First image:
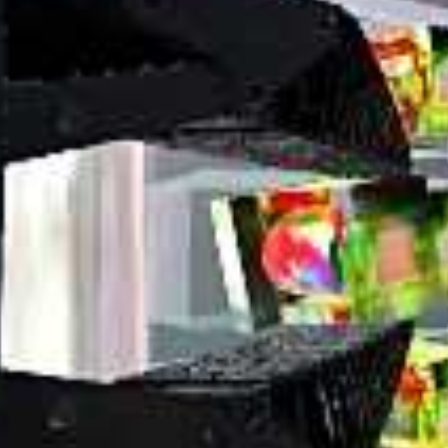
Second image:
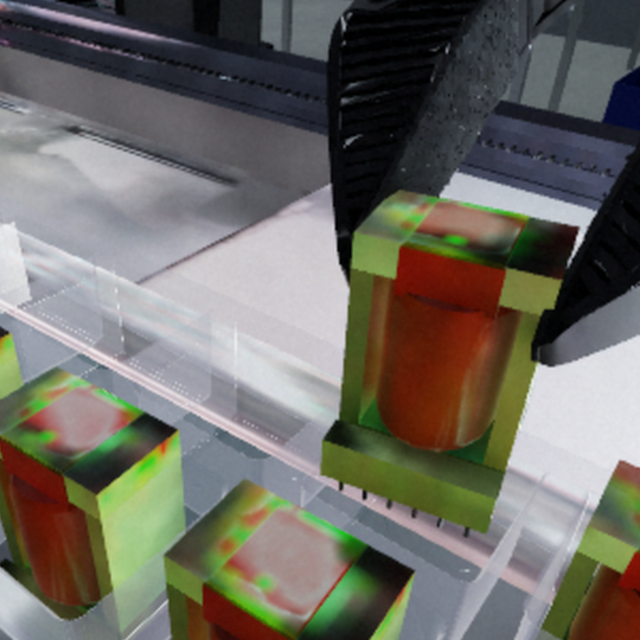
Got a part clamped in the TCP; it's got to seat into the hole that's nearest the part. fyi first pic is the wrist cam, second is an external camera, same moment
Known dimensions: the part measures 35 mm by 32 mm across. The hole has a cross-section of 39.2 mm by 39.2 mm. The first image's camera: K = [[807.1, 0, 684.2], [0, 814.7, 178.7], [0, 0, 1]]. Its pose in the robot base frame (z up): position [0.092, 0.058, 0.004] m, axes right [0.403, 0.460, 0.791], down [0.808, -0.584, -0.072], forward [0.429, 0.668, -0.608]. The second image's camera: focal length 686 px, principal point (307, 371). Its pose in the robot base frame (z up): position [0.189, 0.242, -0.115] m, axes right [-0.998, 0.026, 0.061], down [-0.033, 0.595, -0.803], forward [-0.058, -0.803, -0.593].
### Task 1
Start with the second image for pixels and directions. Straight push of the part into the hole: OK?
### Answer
Not yet. Turn the part 11° clockwise, as seen from its back end. Then guide it straight in.
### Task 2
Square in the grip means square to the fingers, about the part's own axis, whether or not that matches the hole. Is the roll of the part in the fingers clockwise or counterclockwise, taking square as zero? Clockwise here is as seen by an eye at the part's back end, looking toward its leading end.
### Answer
counterclockwise
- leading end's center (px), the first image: (282, 249)
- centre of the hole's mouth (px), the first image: (271, 247)
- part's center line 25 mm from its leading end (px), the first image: (334, 248)
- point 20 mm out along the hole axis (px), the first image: (310, 245)
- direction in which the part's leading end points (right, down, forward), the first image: [-0.81, 0.06, 0.58]
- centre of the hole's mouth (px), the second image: (427, 473)
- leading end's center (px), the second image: (424, 462)
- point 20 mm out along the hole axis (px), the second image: (444, 398)
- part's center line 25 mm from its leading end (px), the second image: (443, 364)
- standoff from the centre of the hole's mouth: 3.5 mm
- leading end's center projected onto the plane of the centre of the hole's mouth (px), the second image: (422, 474)
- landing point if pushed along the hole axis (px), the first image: (275, 249)
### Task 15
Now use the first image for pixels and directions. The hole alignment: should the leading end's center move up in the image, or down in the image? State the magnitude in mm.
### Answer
0.6 mm up
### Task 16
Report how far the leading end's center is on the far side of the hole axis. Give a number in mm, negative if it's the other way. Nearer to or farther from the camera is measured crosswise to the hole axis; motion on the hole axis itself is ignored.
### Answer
+0.9
